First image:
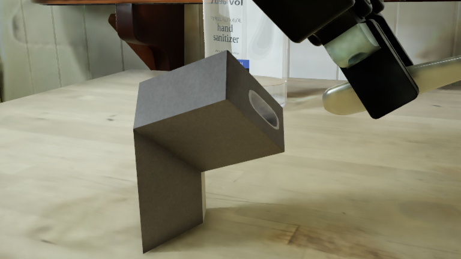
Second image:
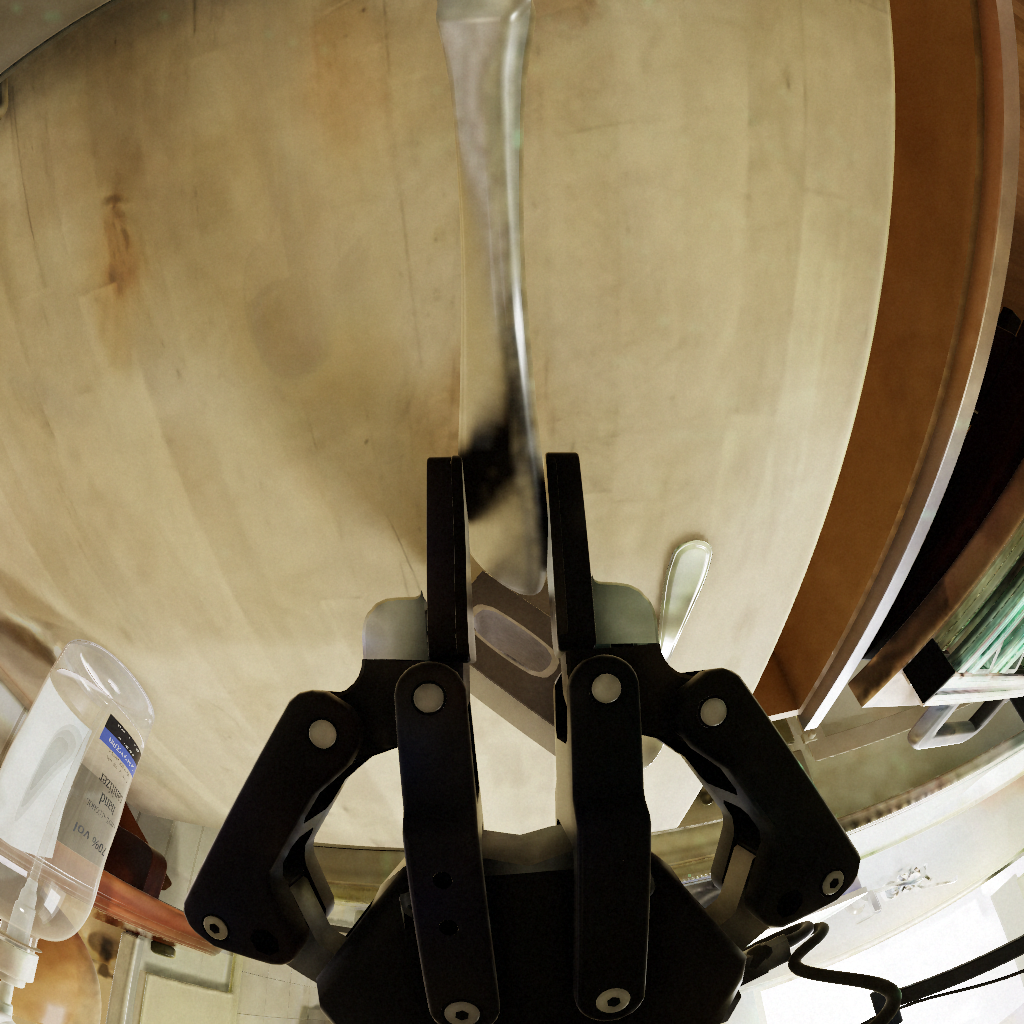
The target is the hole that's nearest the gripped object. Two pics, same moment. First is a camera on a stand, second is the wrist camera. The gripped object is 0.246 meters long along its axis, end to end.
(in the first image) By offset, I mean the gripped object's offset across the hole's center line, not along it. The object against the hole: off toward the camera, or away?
away
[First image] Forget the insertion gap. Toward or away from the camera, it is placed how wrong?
Too far away from the camera
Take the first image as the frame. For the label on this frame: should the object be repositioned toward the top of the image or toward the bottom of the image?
Top
